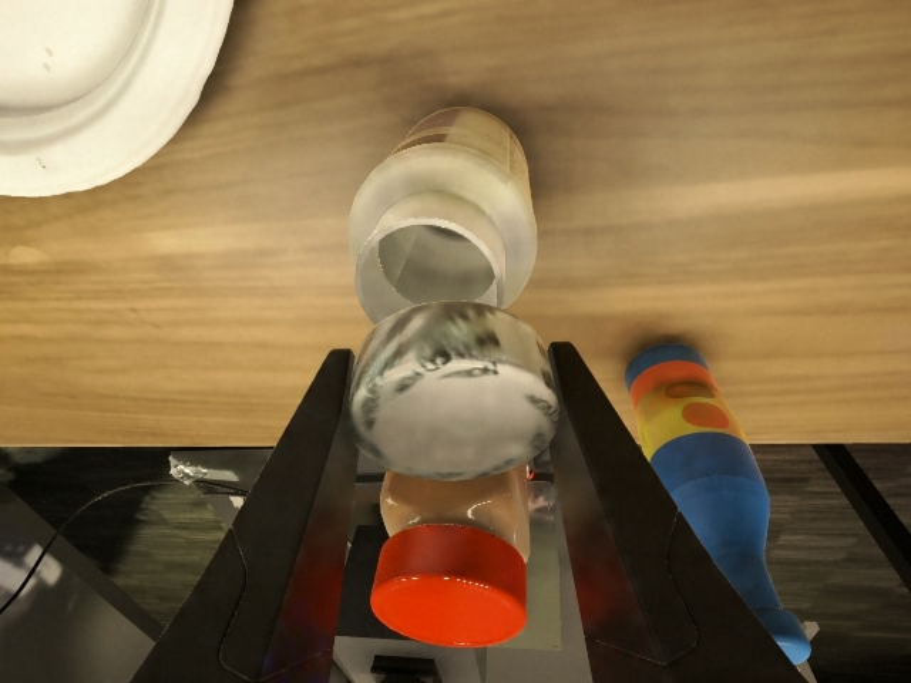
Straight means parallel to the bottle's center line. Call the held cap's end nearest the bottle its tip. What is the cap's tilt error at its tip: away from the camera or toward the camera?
The tip is off by 9° toward the camera.

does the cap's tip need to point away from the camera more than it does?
yes

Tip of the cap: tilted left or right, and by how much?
Left by 10°

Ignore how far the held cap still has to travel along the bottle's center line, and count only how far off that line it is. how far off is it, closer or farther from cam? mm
farther, 12.1 mm

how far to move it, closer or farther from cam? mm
closer, 12.1 mm

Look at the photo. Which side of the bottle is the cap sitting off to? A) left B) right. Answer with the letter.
B

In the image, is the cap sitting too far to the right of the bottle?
Yes
